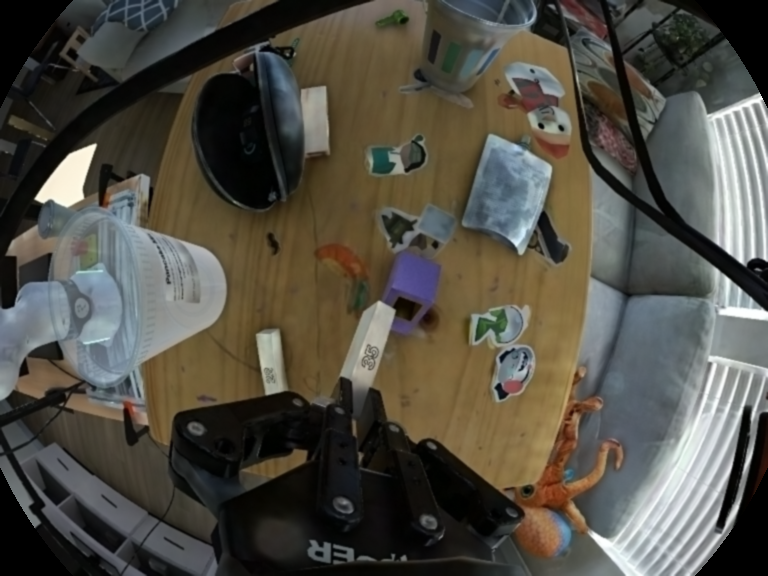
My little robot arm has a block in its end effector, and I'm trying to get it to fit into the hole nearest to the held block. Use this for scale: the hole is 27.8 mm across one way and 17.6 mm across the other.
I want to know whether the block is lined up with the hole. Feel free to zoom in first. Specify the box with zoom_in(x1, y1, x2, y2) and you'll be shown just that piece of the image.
zoom_in(290, 270, 460, 440)
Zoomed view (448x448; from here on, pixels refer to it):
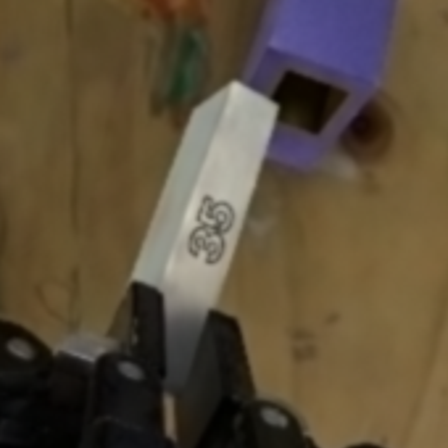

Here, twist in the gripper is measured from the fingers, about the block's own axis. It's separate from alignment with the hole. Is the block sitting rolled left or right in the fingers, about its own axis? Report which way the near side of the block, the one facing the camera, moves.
Right

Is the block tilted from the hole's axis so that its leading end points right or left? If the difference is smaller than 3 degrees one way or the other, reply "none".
none

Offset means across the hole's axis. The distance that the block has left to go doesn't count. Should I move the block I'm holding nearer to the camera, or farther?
I should move it farther.

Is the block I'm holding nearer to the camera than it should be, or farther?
It's nearer than it should be.

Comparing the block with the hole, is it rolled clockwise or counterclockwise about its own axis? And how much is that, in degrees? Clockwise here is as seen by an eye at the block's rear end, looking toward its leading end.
Clockwise, 16 degrees

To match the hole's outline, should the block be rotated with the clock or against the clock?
against

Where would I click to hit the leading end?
(235, 106)

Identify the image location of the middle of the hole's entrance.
(303, 104)

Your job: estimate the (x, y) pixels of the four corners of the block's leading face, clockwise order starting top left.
(193, 108), (234, 78), (281, 104), (236, 131)

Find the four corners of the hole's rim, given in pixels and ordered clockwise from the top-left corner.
(287, 69), (350, 92), (317, 135), (260, 114)

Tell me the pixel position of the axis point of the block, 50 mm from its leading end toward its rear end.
(172, 286)

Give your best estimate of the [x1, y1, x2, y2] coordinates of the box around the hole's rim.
[260, 69, 350, 135]

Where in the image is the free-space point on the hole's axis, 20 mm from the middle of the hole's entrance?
(285, 168)

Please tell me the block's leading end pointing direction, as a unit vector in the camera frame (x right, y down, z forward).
[0.28, -0.80, 0.53]

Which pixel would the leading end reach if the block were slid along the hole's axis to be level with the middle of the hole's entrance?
(246, 72)

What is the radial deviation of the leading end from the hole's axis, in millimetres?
18.7 mm
